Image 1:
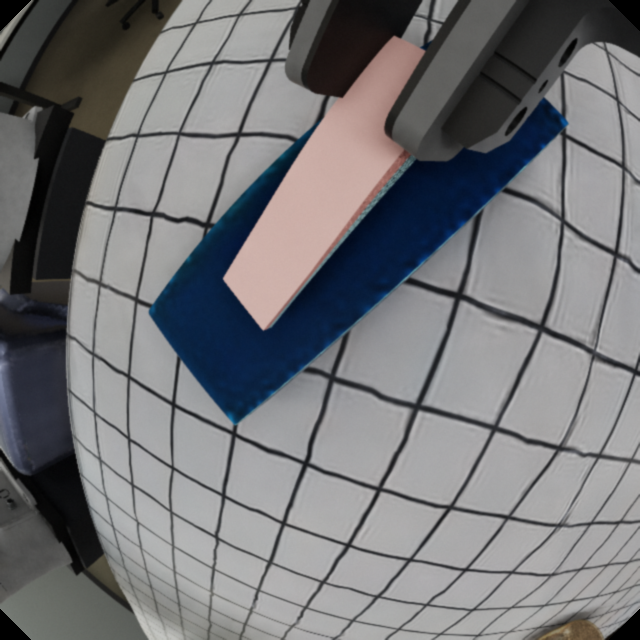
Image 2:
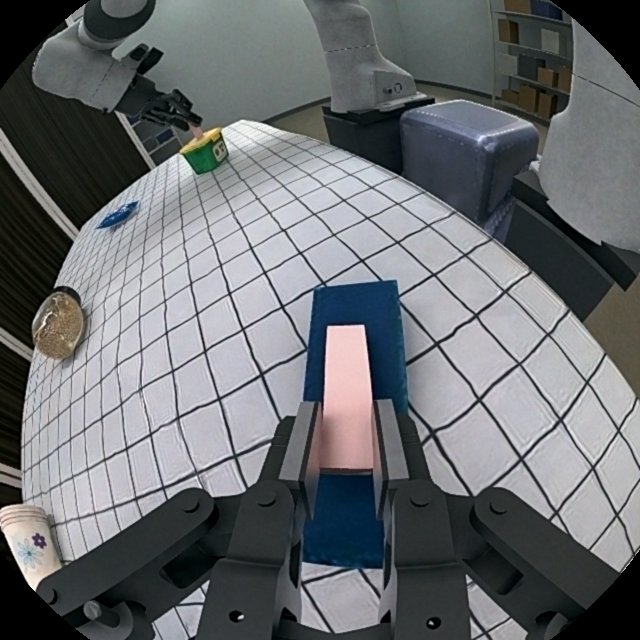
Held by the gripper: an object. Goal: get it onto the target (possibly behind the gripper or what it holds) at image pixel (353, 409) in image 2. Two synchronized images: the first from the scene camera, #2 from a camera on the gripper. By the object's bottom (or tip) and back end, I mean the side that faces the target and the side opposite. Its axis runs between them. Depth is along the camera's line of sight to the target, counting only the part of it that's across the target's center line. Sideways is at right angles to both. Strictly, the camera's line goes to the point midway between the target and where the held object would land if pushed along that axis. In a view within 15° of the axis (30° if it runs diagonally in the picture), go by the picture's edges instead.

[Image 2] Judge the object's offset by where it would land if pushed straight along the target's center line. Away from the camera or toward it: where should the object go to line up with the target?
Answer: Toward it
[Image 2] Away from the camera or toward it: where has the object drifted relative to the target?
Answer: Away from it
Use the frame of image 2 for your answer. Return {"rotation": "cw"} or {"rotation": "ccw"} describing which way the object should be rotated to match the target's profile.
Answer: {"rotation": "cw"}
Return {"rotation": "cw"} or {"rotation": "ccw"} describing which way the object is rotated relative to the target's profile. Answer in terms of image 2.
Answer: {"rotation": "ccw"}
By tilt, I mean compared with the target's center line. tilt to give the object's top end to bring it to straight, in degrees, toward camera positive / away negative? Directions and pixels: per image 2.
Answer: +9°
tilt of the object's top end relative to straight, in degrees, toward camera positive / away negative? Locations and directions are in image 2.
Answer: -9°
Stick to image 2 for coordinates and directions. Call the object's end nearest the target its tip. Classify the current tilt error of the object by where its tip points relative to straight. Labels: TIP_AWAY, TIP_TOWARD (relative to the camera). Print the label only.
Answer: TIP_TOWARD
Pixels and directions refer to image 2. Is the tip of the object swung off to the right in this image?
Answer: No.
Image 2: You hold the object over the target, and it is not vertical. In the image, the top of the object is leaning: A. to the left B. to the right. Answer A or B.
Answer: B
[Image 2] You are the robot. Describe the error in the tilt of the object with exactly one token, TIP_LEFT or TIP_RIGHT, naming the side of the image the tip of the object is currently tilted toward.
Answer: TIP_LEFT
